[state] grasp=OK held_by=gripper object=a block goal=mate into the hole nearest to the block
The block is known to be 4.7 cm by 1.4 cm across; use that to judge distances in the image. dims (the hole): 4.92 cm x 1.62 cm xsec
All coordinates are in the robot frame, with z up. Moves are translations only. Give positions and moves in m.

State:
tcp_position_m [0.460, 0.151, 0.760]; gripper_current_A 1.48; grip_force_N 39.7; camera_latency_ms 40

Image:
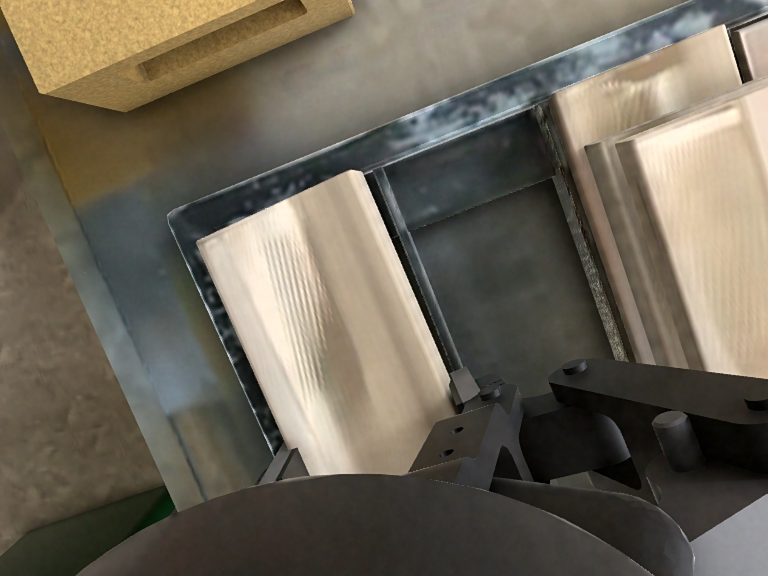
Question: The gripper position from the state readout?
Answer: [0.460, 0.151, 0.760]

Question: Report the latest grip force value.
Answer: 39.7 N

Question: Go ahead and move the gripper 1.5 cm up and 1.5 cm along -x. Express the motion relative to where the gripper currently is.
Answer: [-0.015, 0.000, 0.015]
